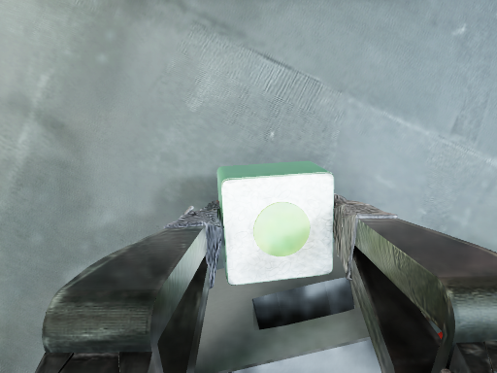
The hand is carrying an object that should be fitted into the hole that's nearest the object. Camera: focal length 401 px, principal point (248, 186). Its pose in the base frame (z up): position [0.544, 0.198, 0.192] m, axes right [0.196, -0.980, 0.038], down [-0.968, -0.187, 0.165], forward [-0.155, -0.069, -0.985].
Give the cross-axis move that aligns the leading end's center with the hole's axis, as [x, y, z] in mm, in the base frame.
[3.5, -7.7, 3.5]

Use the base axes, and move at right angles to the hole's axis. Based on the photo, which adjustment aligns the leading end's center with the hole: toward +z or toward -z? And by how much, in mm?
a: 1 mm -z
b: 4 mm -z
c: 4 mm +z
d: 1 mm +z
c

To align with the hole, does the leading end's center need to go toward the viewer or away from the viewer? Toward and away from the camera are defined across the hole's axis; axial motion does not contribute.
toward

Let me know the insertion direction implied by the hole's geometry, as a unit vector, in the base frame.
[-0.91, -0.41, 0.00]

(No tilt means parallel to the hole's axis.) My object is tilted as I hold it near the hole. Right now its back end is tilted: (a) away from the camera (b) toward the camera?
b

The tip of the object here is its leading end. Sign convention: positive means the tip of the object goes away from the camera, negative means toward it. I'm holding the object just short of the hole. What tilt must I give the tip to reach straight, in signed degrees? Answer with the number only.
-4

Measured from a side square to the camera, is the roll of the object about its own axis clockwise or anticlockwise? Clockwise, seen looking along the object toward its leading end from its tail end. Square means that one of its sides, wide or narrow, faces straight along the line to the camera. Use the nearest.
anticlockwise

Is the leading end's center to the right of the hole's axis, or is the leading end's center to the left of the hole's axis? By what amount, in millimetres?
9 mm left

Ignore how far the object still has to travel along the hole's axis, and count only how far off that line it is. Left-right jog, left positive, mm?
-9 mm

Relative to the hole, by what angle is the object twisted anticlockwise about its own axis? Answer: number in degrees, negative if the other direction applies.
6

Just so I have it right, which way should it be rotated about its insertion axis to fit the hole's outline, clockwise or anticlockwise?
Clockwise

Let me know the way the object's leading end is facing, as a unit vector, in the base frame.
[-0.97, -0.24, -0.08]

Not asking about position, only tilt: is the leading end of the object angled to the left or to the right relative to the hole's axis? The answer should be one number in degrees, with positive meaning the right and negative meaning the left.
-10

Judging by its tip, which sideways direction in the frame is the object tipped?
Left

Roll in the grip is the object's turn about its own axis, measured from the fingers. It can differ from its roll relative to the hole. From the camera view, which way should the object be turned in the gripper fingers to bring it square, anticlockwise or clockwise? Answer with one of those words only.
clockwise

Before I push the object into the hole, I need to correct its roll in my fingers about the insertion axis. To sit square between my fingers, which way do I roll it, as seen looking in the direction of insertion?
Clockwise

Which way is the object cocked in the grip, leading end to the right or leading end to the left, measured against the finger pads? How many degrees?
1° right

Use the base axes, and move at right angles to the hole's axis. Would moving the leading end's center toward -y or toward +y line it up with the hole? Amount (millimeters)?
8 mm -y

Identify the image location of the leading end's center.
(274, 266)

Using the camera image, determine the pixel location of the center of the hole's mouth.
(306, 301)

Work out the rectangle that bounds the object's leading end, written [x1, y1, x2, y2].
[221, 250, 332, 286]

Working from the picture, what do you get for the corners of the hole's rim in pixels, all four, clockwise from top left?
(251, 298), (349, 275), (371, 305), (254, 332)

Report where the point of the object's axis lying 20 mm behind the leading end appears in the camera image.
(273, 215)

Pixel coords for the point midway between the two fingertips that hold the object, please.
(274, 206)

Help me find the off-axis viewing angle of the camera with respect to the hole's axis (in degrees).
63

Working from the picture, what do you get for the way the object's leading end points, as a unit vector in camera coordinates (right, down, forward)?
[0.04, 0.97, 0.25]

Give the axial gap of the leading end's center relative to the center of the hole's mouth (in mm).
15

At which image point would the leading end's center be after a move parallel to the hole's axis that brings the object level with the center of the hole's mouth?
(282, 302)
